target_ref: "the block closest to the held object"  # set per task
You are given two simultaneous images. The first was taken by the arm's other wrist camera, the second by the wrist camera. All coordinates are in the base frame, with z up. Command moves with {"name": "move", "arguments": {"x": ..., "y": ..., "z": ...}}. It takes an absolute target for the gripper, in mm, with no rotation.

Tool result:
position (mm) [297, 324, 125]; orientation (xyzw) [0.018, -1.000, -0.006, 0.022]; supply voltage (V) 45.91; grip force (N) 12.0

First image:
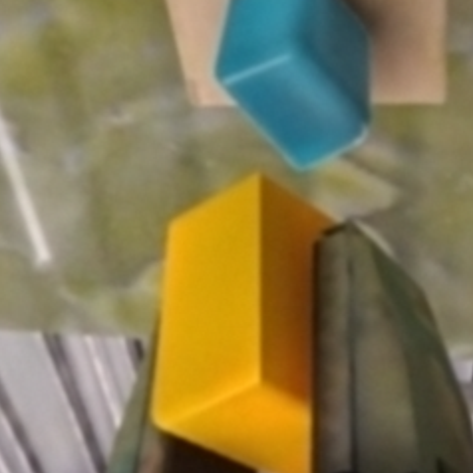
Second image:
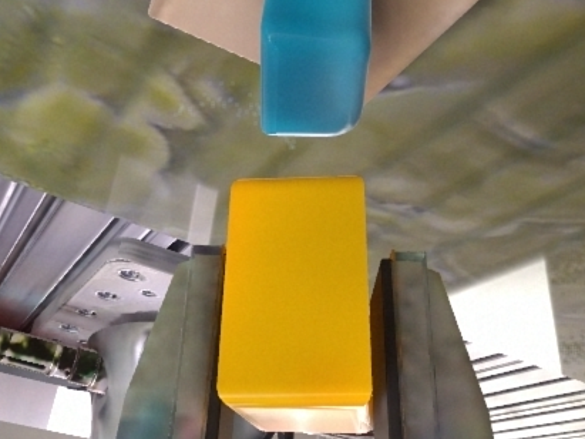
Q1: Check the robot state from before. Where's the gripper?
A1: [297, 324, 125]
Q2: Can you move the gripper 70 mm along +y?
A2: {"name": "move", "arguments": {"x": 297, "y": 394, "z": 125}}
